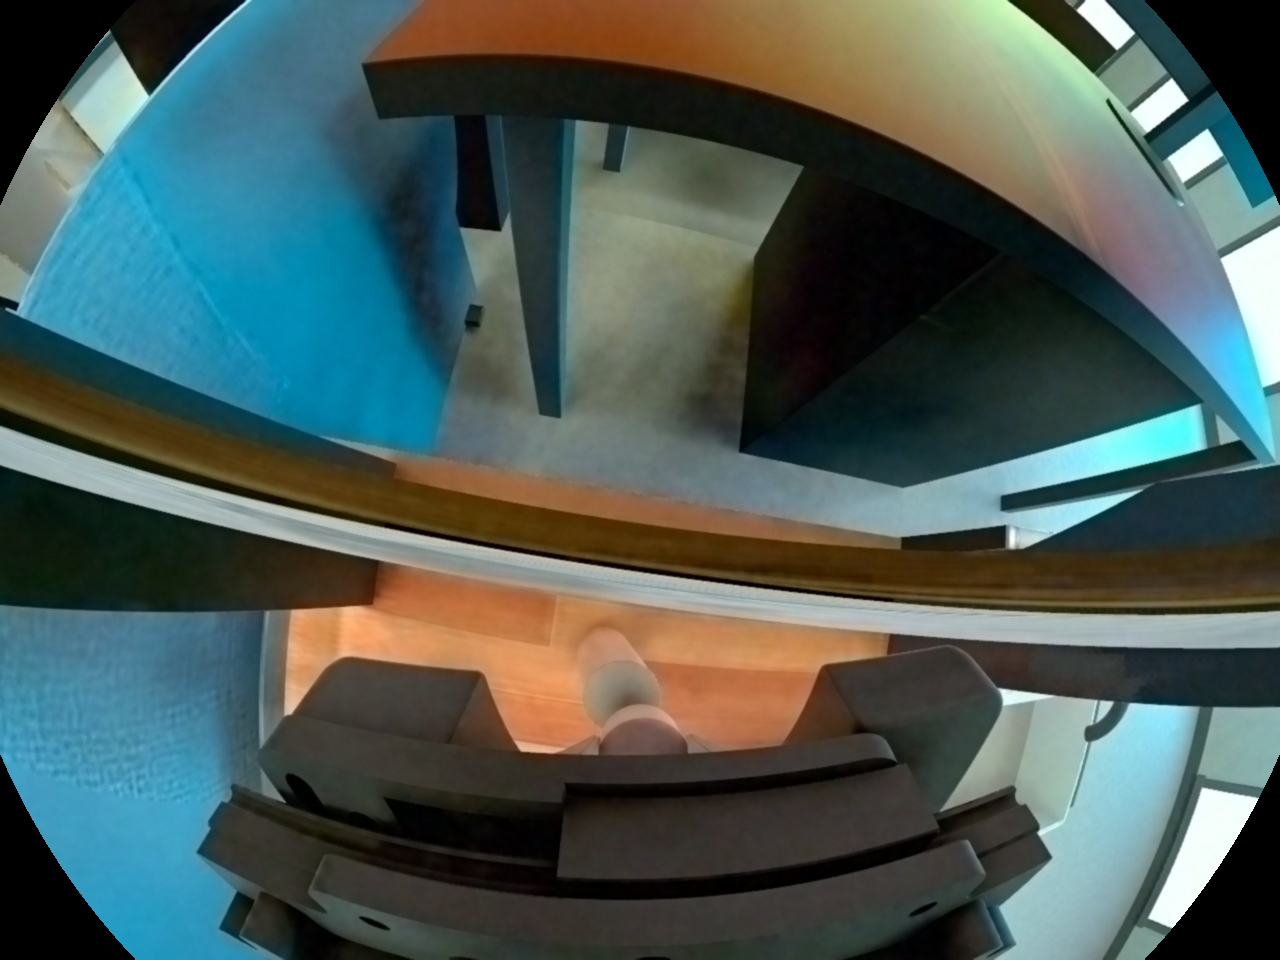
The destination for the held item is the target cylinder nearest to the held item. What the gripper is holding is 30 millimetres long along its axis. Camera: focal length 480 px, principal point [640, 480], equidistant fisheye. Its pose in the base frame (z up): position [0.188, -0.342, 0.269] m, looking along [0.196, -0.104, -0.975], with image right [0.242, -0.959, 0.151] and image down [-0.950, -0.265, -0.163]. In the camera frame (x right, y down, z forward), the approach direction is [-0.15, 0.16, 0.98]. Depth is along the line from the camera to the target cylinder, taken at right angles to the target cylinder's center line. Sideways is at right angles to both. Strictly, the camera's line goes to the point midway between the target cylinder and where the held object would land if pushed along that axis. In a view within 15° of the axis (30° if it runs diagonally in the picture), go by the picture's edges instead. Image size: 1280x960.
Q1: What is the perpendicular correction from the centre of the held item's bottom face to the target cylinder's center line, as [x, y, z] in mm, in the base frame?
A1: [13.1, 8.9, 0.0]
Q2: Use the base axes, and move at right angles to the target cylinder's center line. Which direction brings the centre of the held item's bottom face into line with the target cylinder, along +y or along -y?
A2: +y
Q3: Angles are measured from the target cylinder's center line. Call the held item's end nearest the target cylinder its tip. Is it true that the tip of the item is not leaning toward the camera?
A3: Yes
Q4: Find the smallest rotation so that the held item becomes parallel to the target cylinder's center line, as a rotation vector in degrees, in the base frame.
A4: [9, -7, 0]
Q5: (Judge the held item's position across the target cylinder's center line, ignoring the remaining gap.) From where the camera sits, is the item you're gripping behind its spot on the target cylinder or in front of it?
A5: Behind
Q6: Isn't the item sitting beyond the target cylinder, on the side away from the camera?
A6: Yes
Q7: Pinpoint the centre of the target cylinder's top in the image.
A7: [622, 697]
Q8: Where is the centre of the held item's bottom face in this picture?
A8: [640, 741]
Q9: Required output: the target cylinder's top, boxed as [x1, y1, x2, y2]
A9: [582, 660, 660, 733]
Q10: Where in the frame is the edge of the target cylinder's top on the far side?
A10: [636, 730]
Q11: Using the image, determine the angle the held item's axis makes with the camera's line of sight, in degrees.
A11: 13.1°
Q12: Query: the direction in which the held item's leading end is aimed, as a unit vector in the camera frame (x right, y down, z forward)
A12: [-0.04, 0.31, 0.95]
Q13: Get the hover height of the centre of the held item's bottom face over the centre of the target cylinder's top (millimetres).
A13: 9.3 mm
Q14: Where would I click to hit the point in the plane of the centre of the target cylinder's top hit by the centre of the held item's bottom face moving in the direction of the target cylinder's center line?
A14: [636, 733]
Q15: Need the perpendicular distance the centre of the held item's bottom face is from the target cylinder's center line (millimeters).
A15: 15.8 mm
